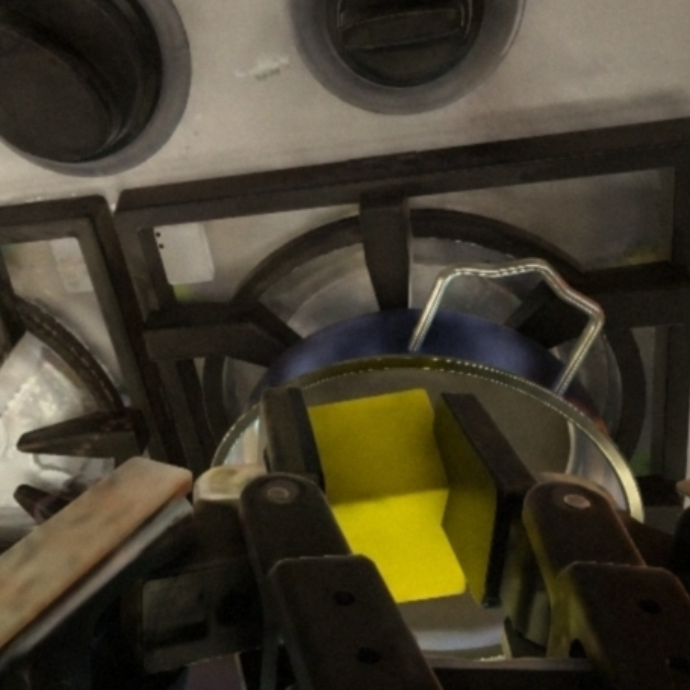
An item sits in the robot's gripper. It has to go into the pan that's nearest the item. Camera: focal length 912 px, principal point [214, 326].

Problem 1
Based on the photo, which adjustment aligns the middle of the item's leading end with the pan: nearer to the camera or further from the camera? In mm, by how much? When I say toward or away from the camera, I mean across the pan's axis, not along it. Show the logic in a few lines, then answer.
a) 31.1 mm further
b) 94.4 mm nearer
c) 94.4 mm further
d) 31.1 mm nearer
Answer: Leading end at [361, 451], pan at [413, 530]
Gap along the axis ≈ 9.1 mm
Pushed straight in, it lands at [364, 423]
Its miss has a component of 101.5 px nearer to the camera
Scale that way ≈ 3.26 px/mm
Offset = 101.5 / 3.26 = 31.1 mm
So: a
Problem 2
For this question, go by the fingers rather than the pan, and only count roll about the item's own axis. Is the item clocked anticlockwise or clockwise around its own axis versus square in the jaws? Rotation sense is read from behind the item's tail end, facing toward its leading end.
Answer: anticlockwise
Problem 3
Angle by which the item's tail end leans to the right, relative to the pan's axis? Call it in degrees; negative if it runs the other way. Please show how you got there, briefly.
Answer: Leading end at [361, 451]
20 mm back along its center line: [376, 521]
If it were straight, that would be at [353, 520]
The difference has a component of 22.6 px to the right
At about 5.29 px/mm, that's 22.6 / 5.29 = 4.3 mm
Its tail end leans asin(4.3 / 20) = 12° that way, so its leading end points to the left
So: 12
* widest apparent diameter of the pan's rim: 409 px
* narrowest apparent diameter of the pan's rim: 284 px
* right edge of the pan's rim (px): [624, 553]
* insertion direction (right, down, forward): [0.20, -0.55, 0.81]
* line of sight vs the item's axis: 43°
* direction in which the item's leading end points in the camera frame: [-0.01, -0.57, 0.82]
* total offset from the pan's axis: 33.5 mm
